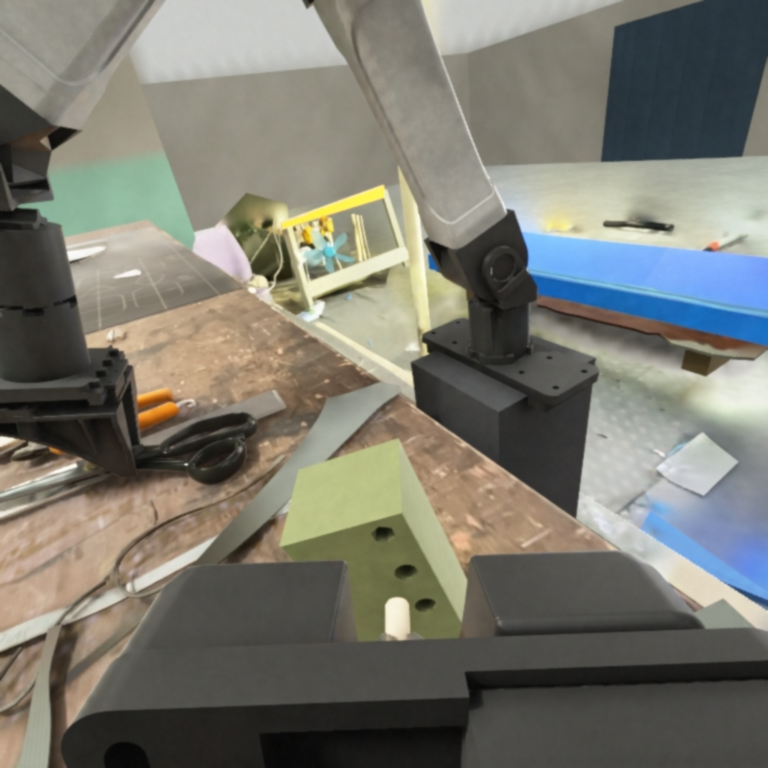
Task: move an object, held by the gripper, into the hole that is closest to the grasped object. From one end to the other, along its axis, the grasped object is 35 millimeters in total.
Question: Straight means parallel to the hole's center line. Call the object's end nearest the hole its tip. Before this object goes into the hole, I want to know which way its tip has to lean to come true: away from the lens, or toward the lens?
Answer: Away from the lens
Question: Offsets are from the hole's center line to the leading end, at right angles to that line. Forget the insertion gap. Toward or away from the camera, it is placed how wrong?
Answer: Too much toward the camera
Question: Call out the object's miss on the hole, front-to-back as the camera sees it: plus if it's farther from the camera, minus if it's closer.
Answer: -6 mm
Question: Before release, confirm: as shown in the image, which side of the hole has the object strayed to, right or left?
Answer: Left
